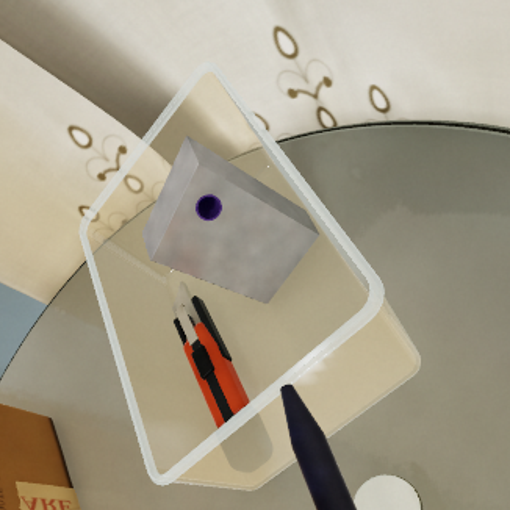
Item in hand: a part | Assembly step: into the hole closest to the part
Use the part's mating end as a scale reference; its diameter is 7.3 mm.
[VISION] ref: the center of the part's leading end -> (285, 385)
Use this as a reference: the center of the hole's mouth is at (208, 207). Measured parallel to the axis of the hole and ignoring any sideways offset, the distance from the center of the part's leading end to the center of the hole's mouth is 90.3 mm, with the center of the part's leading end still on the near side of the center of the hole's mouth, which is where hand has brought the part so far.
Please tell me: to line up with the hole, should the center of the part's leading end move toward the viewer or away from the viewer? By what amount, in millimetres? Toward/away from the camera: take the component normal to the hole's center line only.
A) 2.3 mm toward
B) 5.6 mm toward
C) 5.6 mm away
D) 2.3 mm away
D
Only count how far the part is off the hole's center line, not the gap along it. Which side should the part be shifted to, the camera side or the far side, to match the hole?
The far side, 2.3 mm.
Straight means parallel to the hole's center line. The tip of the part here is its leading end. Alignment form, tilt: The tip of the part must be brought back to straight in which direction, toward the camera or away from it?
The tip must be brought back 5° away from the camera.
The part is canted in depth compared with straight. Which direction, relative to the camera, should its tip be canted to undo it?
Away from the camera
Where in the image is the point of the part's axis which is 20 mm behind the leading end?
(309, 443)
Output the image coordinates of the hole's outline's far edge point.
(213, 217)
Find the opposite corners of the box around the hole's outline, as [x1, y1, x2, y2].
[197, 196, 220, 218]
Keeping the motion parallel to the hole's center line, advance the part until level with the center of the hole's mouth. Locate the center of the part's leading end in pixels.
(207, 202)
